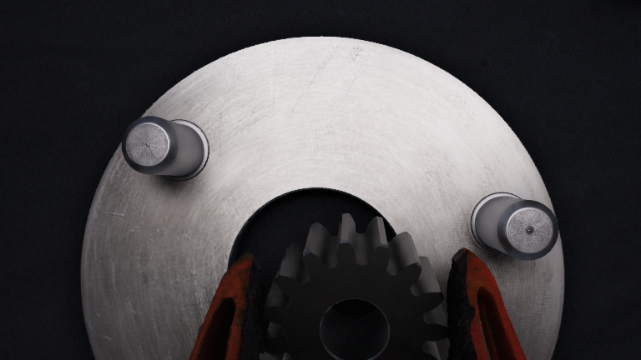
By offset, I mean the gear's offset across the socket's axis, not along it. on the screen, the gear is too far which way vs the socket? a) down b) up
a

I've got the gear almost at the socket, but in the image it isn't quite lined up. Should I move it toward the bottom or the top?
top

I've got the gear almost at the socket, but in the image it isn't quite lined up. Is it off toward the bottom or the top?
bottom

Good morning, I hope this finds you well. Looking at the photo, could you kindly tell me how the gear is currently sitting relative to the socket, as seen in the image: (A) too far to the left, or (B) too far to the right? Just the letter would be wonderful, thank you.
B

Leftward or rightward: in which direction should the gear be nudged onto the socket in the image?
Leftward

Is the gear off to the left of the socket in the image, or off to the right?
It's off to the right.

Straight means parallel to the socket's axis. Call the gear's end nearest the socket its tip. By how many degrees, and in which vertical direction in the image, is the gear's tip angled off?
11° up

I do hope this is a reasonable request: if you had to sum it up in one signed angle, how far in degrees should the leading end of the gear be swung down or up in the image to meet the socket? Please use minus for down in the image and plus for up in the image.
-11°

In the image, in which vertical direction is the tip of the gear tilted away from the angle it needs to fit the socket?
Up
